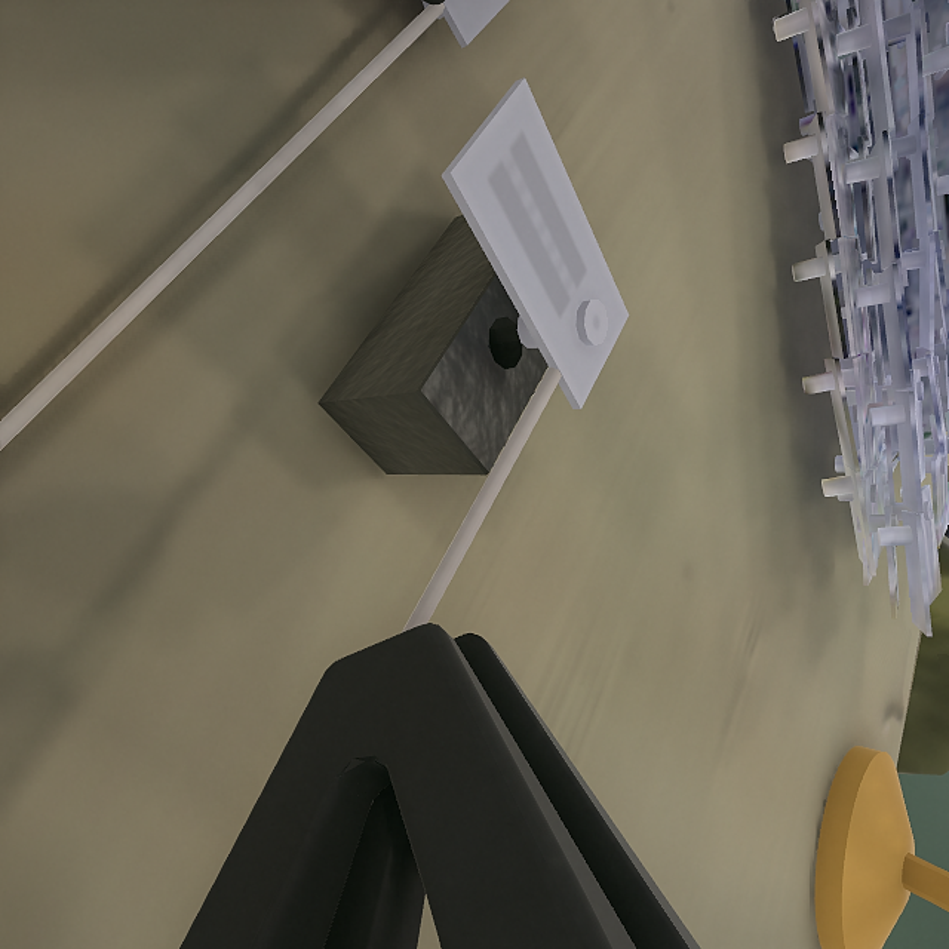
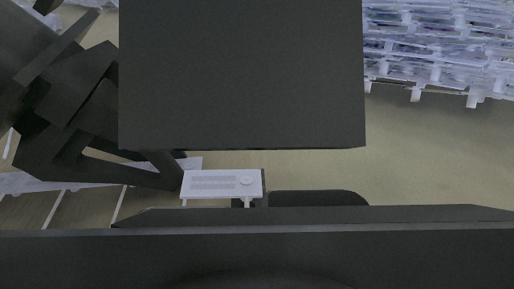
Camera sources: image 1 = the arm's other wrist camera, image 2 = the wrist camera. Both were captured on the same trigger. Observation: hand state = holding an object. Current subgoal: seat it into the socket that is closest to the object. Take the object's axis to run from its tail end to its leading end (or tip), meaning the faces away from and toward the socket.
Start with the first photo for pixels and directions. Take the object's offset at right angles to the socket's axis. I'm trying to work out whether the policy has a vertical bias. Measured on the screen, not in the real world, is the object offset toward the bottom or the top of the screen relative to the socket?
Top

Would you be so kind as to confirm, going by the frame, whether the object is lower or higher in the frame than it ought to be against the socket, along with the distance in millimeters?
Higher, 1.6 mm

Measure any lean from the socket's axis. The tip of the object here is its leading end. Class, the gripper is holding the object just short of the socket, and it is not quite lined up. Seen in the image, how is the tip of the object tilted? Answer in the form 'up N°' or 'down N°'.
up 4°

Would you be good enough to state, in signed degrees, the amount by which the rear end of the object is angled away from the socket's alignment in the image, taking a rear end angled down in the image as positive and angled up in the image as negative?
+4°

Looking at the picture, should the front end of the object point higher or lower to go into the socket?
lower

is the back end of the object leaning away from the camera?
yes

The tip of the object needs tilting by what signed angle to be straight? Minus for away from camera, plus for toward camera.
-3°

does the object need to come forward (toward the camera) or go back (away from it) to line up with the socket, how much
forward, 2.3 mm
